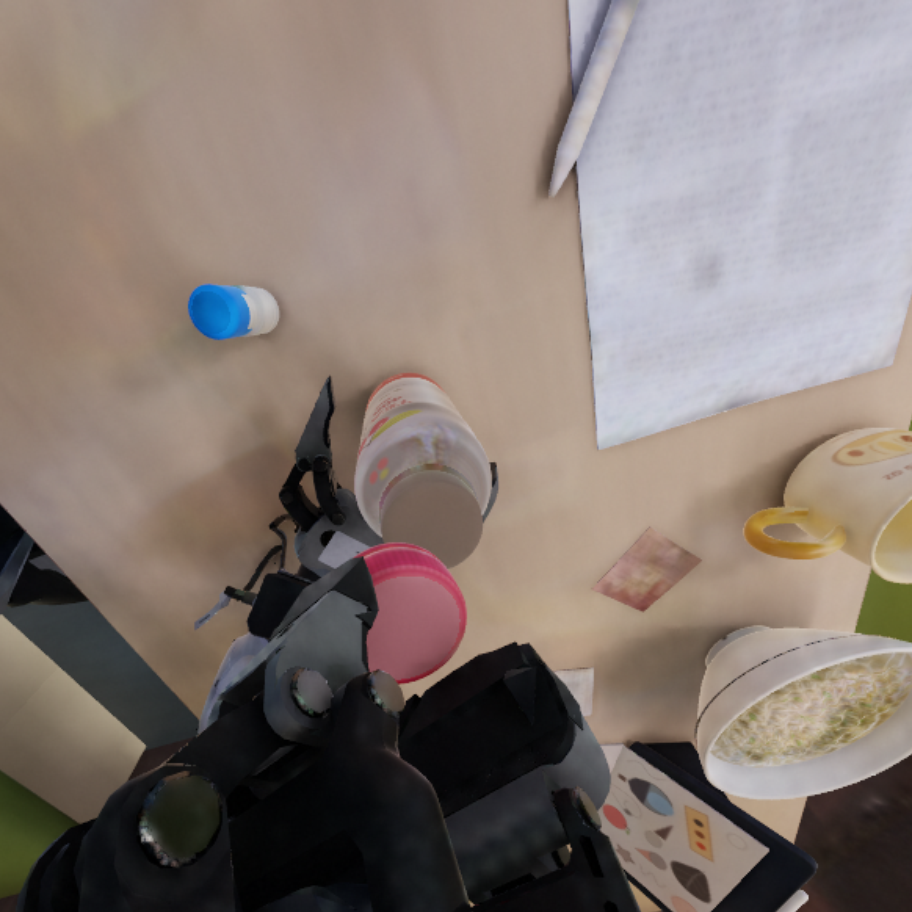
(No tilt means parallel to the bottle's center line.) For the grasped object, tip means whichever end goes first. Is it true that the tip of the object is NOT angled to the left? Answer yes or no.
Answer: no
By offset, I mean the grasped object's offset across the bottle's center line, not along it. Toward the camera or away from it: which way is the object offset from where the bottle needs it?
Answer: Away
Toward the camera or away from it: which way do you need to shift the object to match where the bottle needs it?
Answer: Toward
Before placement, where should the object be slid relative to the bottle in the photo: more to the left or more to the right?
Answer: It should be slid more to the right.
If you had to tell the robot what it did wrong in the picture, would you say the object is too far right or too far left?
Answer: I'd say it's too far left.
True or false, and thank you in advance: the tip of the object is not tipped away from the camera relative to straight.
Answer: False
